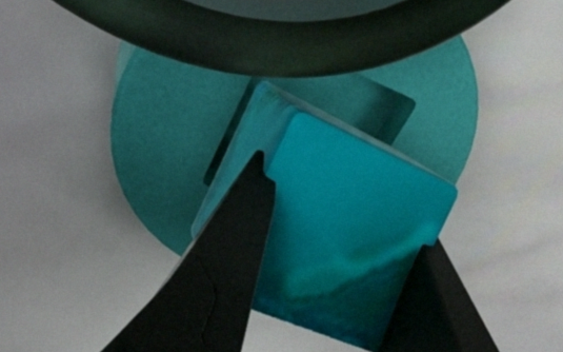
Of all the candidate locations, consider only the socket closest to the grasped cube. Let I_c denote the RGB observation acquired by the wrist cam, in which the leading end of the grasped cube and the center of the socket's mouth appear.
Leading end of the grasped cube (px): (295, 188)
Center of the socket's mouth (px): (309, 141)
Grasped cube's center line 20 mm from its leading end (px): (317, 206)
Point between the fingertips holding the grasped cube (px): (327, 199)
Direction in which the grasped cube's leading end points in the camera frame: [-0.37, -0.17, 0.91]
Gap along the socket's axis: 13.3 mm
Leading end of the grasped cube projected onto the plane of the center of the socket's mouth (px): (285, 160)
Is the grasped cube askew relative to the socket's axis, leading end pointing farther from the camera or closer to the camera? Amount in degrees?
18° farther
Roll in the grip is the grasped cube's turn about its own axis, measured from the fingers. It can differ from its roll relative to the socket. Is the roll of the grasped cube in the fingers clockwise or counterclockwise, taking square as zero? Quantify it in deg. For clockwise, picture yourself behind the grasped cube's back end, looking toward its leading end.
2° clockwise
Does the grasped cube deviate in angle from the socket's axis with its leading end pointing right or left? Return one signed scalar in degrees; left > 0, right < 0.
+10
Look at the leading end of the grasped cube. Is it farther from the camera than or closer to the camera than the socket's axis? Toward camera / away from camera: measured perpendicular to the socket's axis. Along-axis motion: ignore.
Farther
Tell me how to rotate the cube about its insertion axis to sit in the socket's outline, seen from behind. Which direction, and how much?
Counterclockwise, 4 degrees
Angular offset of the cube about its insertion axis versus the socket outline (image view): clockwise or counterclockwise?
clockwise
